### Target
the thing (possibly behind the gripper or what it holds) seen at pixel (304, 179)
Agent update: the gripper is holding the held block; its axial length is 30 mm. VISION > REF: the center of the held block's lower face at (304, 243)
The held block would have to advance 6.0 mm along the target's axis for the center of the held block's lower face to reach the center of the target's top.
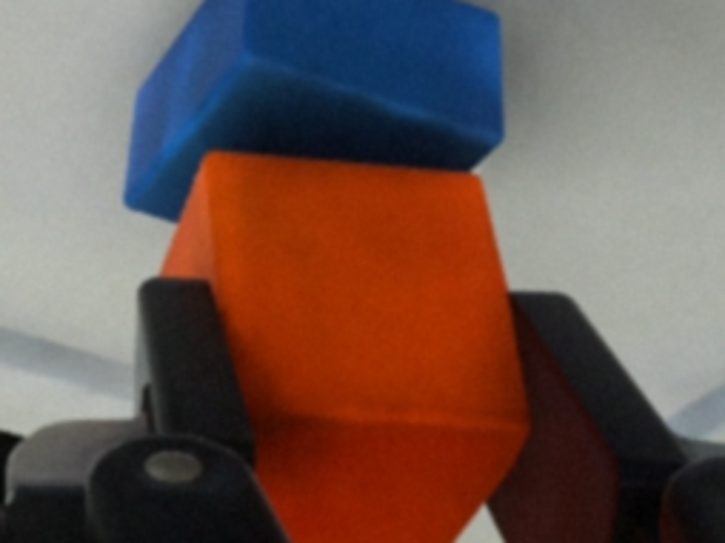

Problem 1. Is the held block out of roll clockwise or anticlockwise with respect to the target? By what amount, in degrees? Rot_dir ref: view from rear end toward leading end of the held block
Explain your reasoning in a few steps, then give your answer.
Across its leading end, its midline runs from (171, 232) to (434, 253)
Matched to the target, that would run from (179, 217) to (424, 267)
So it's rolled about 11° anticlockwise
=> Anticlockwise, 11°

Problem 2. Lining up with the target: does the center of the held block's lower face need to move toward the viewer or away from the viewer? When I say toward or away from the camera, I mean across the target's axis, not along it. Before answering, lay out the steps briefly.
Leading end at (304, 243), target at (304, 179)
Gap along the axis ≈ 6.0 mm
Pushed straight on, it lands at (306, 196)
Its miss has a component of 16.5 px away from the viewer
Scale that way ≈ 5.11 px/mm
Offset = 16.5 / 5.11 = 3.2 mm
=> Toward

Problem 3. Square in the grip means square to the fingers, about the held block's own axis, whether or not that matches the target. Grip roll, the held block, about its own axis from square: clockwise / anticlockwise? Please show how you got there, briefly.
Across its leading end, its midline runs from (171, 232) to (434, 253)
Square in the fingers, that would run from (168, 243) to (439, 243)
So it's rolled about 8° clockwise
=> Clockwise

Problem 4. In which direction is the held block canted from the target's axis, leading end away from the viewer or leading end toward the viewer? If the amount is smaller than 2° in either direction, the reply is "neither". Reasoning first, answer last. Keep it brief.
If it were straight, the held block would be seen about 58° from end-on
It's seen about 55° from end-on
Its rear end leans 58 - 55 = 3° toward the viewer, so its leading end points away from the viewer
=> Away

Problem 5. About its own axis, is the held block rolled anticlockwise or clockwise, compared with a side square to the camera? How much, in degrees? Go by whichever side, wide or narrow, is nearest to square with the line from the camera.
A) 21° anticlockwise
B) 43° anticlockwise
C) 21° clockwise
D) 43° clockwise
C

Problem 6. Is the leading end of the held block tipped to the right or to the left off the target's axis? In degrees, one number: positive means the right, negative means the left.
-9

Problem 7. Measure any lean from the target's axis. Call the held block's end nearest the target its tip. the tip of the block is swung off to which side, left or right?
left
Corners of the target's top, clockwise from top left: (244, 55), (513, 143), (355, 284), (117, 211)
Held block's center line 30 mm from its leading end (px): (343, 499)
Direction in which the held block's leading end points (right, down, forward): [-0.01, -0.76, 0.65]
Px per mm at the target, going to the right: 9.5
